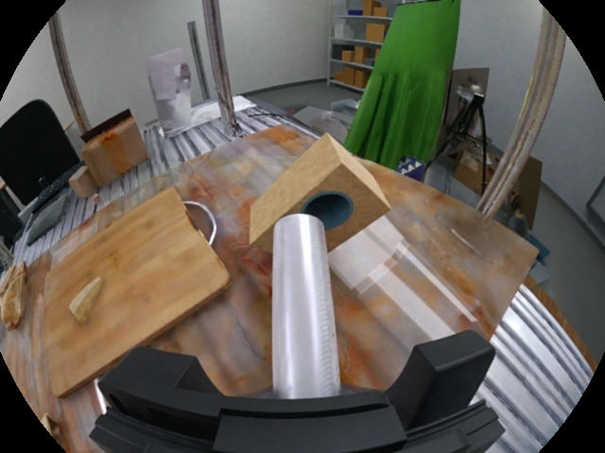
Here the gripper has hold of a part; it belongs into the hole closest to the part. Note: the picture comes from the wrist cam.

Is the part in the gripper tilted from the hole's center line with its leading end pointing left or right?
Right
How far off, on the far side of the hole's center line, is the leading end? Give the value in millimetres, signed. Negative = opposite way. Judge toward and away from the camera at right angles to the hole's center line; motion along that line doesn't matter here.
-5.2
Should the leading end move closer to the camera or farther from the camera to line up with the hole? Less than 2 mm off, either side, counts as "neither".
Farther
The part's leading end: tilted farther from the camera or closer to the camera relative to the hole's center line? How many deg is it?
5° closer
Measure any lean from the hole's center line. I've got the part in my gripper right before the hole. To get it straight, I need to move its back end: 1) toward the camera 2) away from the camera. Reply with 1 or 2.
1
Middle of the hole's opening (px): (327, 212)
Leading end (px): (298, 228)
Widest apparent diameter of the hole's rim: 47 px
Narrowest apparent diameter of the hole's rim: 32 px
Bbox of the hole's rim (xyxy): [304, 194, 350, 227]
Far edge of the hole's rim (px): (329, 227)
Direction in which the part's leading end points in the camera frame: [-0.05, -0.81, 0.58]
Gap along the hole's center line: 16.3 mm
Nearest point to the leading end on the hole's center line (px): (331, 225)
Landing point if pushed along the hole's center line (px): (296, 214)
